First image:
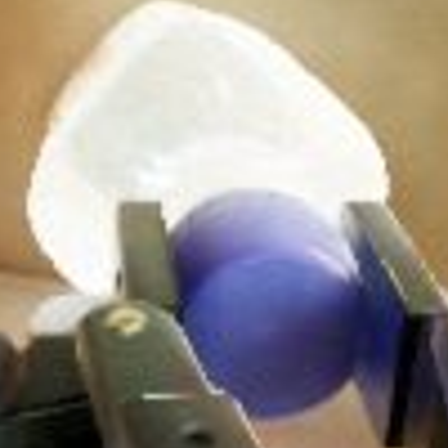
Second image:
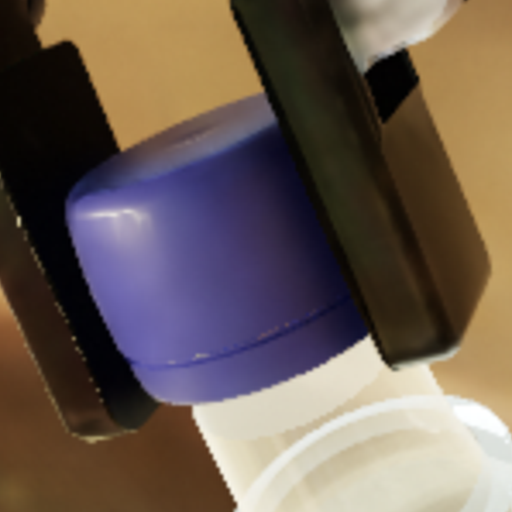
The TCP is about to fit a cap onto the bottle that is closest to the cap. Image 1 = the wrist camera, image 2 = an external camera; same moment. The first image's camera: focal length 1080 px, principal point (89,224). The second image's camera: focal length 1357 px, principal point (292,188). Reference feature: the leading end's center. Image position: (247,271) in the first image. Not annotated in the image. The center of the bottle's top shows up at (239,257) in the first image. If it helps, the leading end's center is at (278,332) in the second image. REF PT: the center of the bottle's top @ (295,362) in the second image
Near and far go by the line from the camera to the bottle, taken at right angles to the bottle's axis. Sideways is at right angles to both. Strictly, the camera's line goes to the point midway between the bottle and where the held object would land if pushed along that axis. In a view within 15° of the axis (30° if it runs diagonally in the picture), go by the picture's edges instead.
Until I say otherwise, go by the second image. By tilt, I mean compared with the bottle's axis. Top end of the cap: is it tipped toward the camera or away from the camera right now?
away
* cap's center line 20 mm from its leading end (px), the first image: (268,332)
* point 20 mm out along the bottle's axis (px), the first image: (258,294)
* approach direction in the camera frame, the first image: [0.00, -0.22, 0.97]
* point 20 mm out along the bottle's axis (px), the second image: (209,197)
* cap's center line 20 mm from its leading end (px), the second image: (201,154)
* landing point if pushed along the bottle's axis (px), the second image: (290,355)
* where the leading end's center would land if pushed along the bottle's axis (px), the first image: (245,266)

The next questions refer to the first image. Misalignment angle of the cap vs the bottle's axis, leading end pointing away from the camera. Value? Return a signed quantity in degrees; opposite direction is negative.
-9
